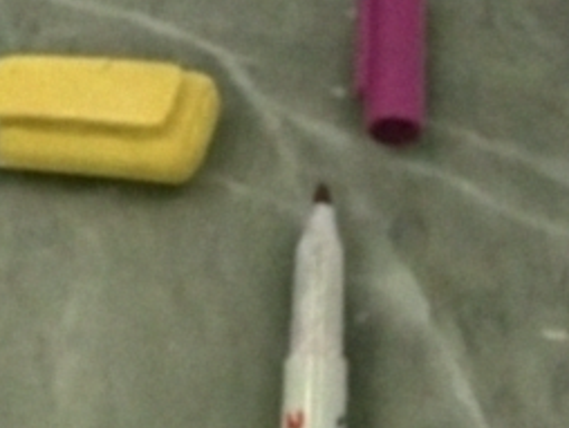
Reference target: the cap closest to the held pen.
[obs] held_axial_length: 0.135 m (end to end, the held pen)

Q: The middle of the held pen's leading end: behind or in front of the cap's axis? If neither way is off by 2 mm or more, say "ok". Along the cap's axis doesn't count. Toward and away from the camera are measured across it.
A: in front
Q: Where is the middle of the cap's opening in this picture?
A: (394, 131)
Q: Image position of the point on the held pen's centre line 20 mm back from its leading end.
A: (318, 280)
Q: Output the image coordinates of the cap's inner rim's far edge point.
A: (393, 144)
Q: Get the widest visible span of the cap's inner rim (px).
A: 49
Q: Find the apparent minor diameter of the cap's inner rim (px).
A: 27
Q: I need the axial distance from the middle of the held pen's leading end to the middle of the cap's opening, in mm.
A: 17.2
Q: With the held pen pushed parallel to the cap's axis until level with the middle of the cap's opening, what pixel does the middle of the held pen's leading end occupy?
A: (326, 108)
